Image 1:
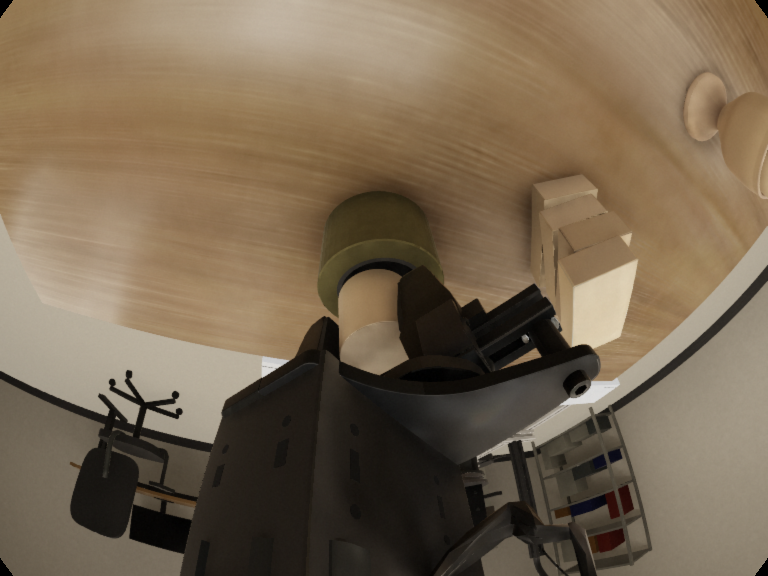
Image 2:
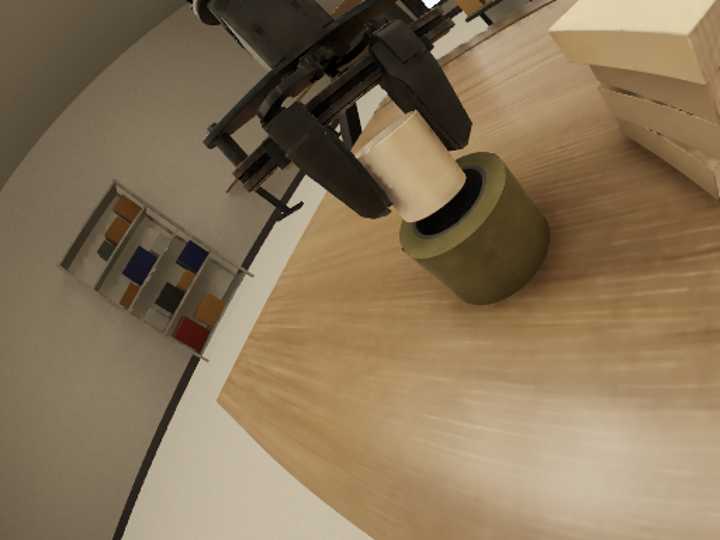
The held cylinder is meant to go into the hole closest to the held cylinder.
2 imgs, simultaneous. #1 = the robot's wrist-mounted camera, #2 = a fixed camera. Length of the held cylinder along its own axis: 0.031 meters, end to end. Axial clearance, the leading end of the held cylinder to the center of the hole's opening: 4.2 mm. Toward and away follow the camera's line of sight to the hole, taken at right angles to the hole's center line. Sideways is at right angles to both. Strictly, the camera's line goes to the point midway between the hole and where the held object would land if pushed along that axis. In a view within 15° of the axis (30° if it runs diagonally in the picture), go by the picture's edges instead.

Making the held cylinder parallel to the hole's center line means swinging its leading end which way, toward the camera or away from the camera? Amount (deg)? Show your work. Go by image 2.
If it were straight, the held cylinder would be seen about 63° from end-on
It's seen about 72° from end-on
Its rear end leans 72 - 63 = 9° away from the camera, so its leading end points toward the camera
Final answer: away, 9 degrees
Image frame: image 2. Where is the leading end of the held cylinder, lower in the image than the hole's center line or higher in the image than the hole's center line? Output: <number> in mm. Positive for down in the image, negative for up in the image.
2.6
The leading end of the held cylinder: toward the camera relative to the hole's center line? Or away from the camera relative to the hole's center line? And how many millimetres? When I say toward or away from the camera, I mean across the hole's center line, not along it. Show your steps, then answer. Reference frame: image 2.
Image 2: leading end at [434, 197], hole at [447, 200]
Image 1: leading end at [374, 298], hole at [381, 290]
Let g be the gap along the axis, d the offset away from image 2's camera, and s the offset downward in image 2
s ≈ 2.6 mm
In image 2 it looks 4.3 mm out along the axis: 0.88 g + 0.48 d - 0.01 s = 4.3
In image 1 it looks 3.0 mm out along the axis: 0.73 g - 0.62 d + 0.29 s = 3.0
Solving: g = 4.2 mm, d = 1.3 mm
Final answer: away, 1.3 mm
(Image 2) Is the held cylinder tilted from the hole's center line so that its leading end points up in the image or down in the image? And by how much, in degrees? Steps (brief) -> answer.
Leading end at [434, 197]
30 mm back along its center line: [385, 135]
If it were straight, that would be at [378, 145]
The difference has a component of 11.6 px up in the image
At about 2.78 px/mm, that's 11.6 / 2.78 = 4.2 mm
Its rear end leans asin(4.2 / 30) = 8° that way, so its leading end points down in the image
Final answer: down, 8 degrees
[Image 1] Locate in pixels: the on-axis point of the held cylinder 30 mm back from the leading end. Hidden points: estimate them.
[383, 353]
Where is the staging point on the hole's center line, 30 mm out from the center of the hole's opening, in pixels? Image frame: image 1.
[386, 353]
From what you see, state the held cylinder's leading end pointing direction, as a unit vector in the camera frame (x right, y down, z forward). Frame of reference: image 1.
[-0.12, -0.57, 0.82]
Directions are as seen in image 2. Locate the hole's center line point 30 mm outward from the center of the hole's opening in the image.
[393, 148]
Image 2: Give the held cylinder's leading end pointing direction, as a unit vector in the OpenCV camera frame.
[0.64, 0.69, 0.33]
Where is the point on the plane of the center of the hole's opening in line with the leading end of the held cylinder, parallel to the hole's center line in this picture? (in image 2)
[441, 204]
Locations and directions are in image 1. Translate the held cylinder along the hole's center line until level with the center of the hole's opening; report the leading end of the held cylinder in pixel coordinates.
[374, 290]
